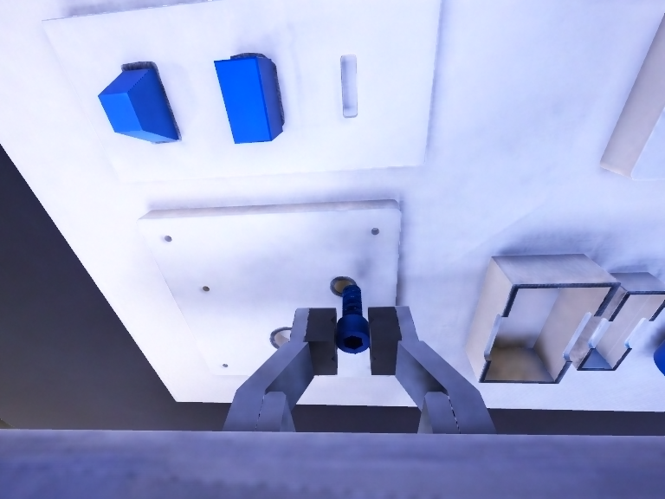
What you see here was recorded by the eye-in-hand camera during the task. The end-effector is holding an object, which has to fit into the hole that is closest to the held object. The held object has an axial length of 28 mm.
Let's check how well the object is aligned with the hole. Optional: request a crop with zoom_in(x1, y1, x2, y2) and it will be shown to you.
zoom_in(290, 250, 390, 350)
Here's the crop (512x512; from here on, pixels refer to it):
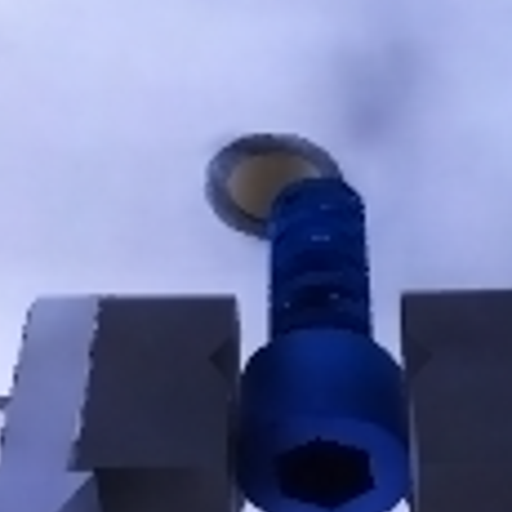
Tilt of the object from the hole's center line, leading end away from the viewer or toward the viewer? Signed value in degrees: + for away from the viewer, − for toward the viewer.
1
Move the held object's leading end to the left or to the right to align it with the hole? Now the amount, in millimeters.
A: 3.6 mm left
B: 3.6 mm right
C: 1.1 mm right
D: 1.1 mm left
A
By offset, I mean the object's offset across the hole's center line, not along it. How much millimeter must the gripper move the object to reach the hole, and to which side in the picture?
3.6 mm to the left
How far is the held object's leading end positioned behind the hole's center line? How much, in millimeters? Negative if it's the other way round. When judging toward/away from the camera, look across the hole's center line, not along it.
-4.0
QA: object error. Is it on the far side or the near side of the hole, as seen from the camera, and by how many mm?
Near side, 4.0 mm
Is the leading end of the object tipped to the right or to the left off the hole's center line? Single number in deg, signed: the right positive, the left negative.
-1
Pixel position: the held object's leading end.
(317, 208)
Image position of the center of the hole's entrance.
(276, 189)
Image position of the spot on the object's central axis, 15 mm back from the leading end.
(320, 337)
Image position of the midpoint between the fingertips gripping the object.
(320, 340)
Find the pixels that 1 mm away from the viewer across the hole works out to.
8.4
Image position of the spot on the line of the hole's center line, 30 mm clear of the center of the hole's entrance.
(265, 455)
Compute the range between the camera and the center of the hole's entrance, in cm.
13.2 cm
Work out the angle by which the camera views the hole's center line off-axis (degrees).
40
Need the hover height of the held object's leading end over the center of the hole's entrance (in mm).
7.1
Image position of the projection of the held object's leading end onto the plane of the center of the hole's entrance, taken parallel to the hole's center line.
(317, 156)
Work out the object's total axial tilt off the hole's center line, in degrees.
1
